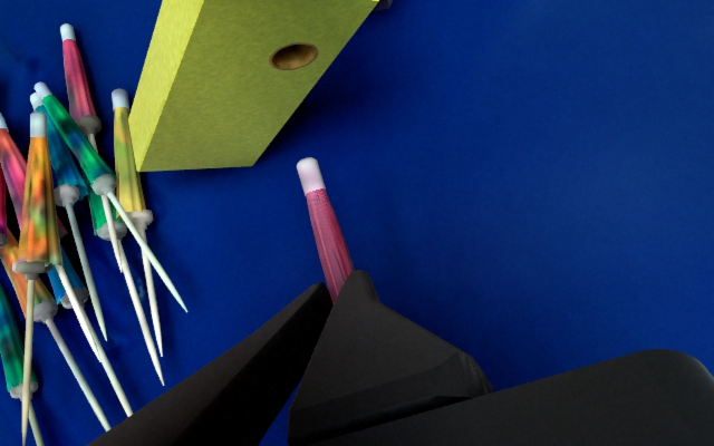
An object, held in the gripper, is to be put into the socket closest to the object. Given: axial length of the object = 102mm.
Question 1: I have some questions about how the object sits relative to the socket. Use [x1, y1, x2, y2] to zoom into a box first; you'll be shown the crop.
[130, 0, 460, 330]
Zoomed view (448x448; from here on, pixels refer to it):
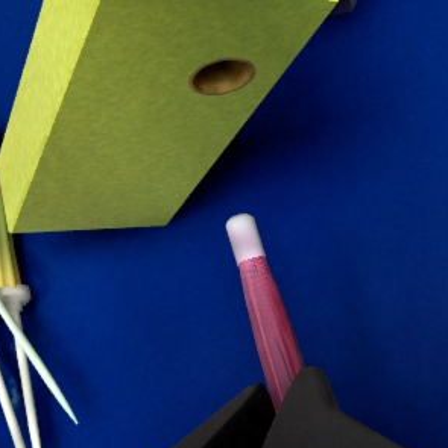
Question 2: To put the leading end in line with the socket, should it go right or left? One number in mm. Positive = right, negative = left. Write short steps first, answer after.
Leading end at [238, 216], socket at [222, 77]
Gap along the axis ≈ 24.2 mm
Pushed straight in, it lands at [208, 93]
Its miss has a component of 17.5 px left
Scale that way ≈ 5.64 px/mm
Offset = 17.5 / 5.64 = 3.1 mm
So: +3.1
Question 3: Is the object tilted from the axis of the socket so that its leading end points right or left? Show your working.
Leading end at [238, 216]
20 mm back along its center line: [271, 325]
If it were straight, that would be at [264, 325]
The difference has a component of 6.7 px right
At about 5.94 px/mm, that's 6.7 / 5.94 = 1.1 mm
Its rear end leans asin(1.1 / 20) = 3° that way, so its leading end points left
So: left
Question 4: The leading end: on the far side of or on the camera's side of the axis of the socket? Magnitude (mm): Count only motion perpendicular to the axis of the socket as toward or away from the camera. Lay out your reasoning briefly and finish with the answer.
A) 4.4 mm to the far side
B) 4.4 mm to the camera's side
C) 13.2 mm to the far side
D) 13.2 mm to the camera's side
Leading end at [238, 216], socket at [222, 77]
Gap along the axis ≈ 24.2 mm
Pushed straight in, it lands at [208, 93]
Its miss has a component of 12.5 px away from the camera
Scale that way ≈ 2.86 px/mm
Offset = 12.5 / 2.86 = 4.4 mm
So: A
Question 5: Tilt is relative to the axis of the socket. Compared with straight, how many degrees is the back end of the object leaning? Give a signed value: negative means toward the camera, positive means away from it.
+5°
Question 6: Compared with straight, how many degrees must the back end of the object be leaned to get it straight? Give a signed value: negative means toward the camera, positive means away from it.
-5°
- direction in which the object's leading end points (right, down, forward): [-0.29, -0.95, 0.14]
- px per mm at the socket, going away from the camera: 2.9
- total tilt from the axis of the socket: 6°
